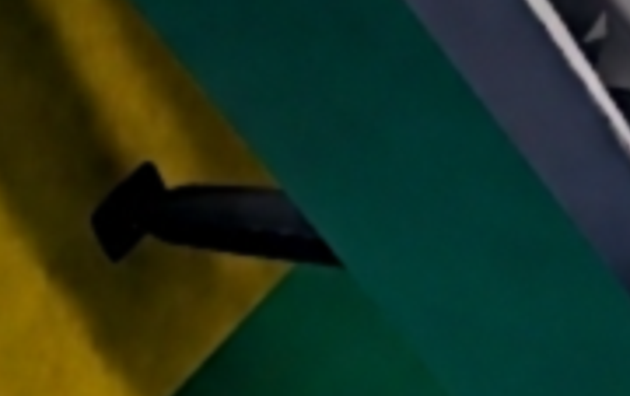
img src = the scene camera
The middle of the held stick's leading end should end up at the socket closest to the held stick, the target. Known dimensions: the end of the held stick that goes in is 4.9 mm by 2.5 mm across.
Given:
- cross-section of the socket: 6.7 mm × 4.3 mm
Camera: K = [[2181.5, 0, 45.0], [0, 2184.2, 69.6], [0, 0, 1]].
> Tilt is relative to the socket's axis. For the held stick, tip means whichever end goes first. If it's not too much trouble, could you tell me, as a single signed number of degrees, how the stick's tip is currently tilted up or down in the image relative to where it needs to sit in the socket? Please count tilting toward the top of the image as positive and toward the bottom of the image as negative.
-2°
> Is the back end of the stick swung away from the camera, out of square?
Yes
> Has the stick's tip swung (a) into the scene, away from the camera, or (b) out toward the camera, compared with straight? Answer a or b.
b
